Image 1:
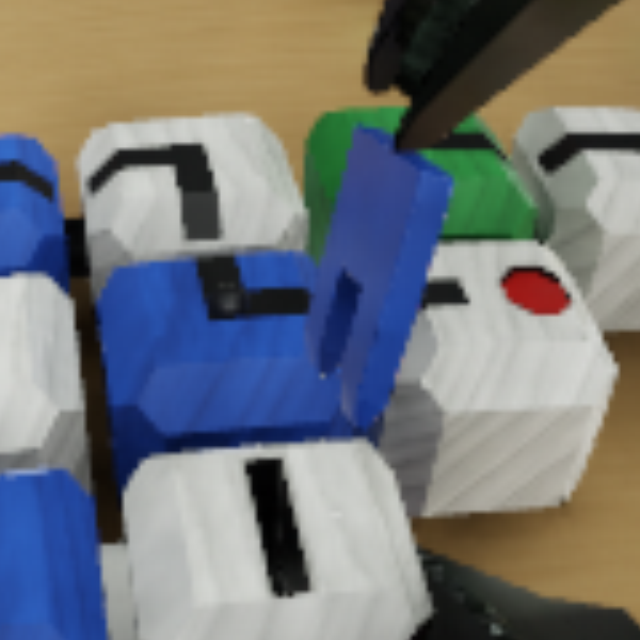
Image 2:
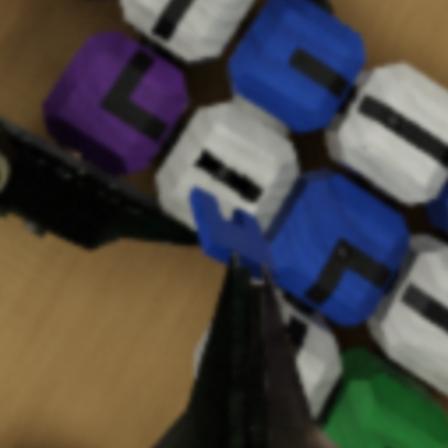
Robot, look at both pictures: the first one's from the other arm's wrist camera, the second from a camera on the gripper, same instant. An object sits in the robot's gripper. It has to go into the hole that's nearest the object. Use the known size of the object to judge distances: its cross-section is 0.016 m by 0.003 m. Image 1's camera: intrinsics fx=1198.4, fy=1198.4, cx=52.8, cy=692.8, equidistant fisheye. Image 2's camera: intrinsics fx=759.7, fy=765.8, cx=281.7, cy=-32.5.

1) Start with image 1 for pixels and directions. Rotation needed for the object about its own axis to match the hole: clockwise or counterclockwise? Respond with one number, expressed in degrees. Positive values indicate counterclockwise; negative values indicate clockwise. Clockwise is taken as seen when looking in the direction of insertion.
-1

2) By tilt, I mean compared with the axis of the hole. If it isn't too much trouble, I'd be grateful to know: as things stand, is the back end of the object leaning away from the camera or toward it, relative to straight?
Away

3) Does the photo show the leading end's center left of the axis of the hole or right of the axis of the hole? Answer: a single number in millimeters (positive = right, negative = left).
4.1

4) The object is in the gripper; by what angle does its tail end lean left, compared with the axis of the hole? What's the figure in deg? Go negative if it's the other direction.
-9

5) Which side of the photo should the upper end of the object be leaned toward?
The left.

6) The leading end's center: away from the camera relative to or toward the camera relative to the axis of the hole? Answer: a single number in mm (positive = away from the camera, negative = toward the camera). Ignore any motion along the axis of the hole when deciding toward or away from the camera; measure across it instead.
1.0

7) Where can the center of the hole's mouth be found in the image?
[277, 520]

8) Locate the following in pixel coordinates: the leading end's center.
[335, 394]

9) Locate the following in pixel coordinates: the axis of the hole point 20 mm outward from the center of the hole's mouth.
[289, 371]

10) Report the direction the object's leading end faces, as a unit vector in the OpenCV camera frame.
[-0.15, 0.78, 0.61]

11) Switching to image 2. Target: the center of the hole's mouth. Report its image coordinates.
[228, 177]

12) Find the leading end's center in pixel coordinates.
[221, 201]

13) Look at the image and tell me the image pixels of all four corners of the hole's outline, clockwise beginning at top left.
[203, 150], [263, 189], [254, 204], [194, 164]

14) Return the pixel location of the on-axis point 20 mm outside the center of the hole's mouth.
[233, 185]

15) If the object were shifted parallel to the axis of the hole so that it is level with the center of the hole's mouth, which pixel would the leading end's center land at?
[218, 192]

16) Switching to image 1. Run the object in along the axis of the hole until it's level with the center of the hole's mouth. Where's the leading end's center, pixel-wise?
[319, 517]

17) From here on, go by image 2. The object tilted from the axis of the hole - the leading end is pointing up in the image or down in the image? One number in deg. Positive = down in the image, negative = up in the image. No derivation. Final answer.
-23

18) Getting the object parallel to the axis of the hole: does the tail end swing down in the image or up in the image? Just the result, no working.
Up
